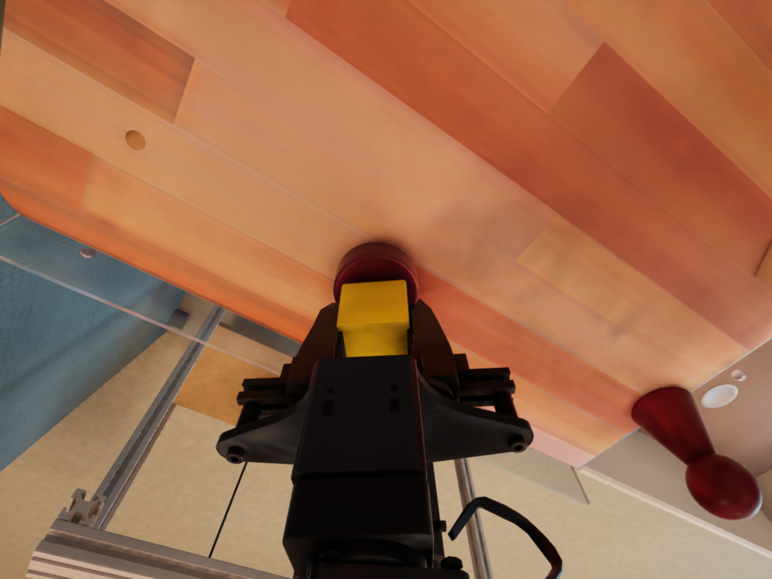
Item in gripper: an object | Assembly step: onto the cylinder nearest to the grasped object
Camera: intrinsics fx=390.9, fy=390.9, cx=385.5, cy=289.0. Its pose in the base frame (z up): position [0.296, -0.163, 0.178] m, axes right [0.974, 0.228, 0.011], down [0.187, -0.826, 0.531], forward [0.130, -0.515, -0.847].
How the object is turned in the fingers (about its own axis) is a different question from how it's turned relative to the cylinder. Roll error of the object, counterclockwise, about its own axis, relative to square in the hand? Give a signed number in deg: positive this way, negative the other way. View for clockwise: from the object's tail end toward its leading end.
2

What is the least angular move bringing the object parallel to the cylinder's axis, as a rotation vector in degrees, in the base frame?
[-5, -1, 0]

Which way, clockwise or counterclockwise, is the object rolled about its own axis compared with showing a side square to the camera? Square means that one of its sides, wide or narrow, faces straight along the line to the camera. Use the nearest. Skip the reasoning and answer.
Counterclockwise

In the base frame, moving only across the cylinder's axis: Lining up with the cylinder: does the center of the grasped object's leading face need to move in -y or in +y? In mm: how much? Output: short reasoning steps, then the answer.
Move right ≈ -0.4 mm, along [0.98, 0.20, 0.00]
Move away from the camera ≈ -3.1 mm, along [0.20, -0.98, 0.00]
y: -0.4 × 0.2 + -3.1 × -0.98 = 3.0 mm
Answer: +y, 3.0 mm

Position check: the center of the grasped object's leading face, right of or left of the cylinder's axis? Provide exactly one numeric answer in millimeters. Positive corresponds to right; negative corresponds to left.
0.4

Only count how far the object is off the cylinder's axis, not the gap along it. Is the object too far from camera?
Yes

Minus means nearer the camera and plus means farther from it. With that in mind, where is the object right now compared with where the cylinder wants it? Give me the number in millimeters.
+3.1 mm

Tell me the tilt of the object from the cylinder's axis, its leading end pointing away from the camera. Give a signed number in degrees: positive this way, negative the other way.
-5

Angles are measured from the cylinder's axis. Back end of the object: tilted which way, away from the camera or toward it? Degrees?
Away from the camera, 5°

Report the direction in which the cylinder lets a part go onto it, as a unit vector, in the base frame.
[0.00, 0.00, -1.00]

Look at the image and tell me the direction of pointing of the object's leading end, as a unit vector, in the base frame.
[-0.02, 0.09, -1.00]

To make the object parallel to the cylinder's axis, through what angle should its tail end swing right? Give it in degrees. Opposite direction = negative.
0
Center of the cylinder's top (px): (376, 294)
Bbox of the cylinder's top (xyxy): [333, 256, 417, 327]
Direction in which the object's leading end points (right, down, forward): [-0.01, -0.61, 0.79]

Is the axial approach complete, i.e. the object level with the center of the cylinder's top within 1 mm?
No
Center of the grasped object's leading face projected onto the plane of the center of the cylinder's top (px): (376, 299)
